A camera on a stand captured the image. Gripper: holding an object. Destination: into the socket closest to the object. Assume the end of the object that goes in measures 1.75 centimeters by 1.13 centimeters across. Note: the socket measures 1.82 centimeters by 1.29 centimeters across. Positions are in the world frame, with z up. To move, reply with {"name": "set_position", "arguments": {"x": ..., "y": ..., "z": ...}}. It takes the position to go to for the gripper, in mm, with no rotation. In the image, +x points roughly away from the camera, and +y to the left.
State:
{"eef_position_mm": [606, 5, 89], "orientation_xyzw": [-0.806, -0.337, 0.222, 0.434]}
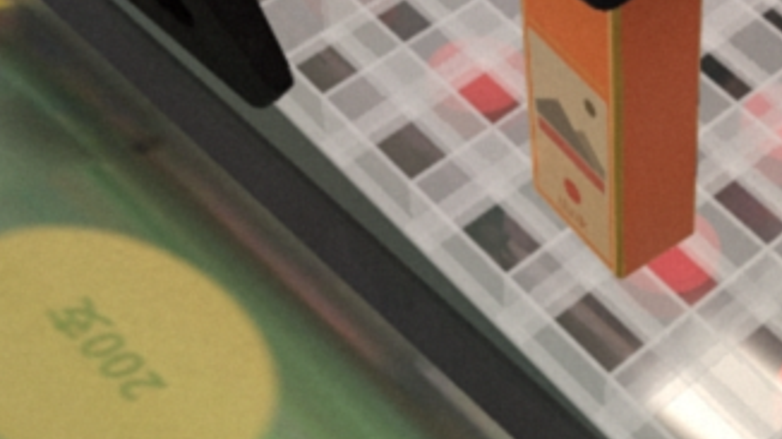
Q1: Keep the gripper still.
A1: {"name": "set_position", "arguments": {"x": 606, "y": 5, "z": 89}}

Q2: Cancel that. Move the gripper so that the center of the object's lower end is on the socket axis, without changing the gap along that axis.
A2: {"name": "set_position", "arguments": {"x": 608, "y": 6, "z": 89}}
